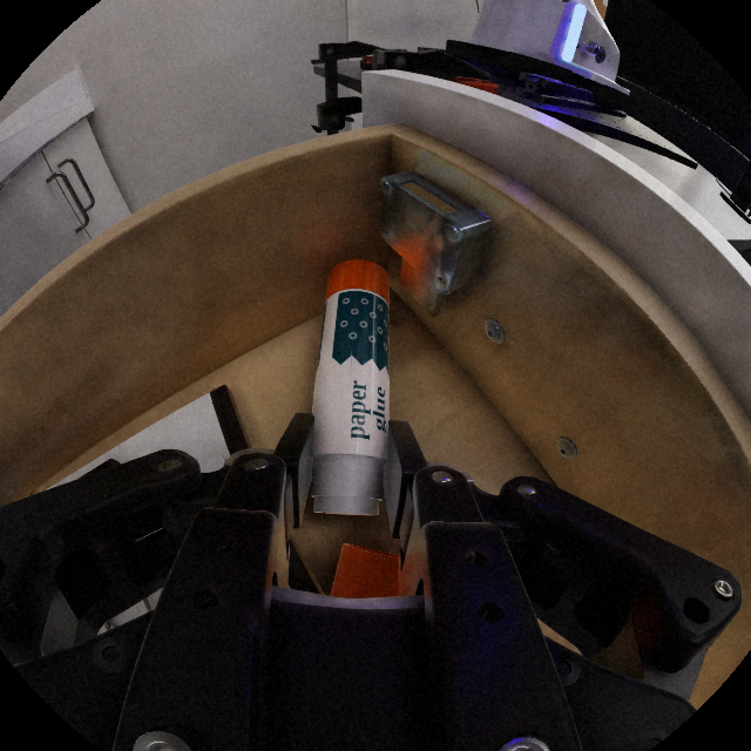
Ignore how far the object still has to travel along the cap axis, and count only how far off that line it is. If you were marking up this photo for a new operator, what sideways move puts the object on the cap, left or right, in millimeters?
Right, 15.1 mm
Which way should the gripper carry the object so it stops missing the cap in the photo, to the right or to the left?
It should carry it to the right.
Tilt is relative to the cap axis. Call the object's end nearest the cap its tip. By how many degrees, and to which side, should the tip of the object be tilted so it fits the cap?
13° to the left
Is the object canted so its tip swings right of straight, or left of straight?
Right
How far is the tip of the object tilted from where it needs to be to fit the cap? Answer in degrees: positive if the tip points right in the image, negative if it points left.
+13°
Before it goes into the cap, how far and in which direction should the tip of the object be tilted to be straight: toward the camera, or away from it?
3° toward the camera
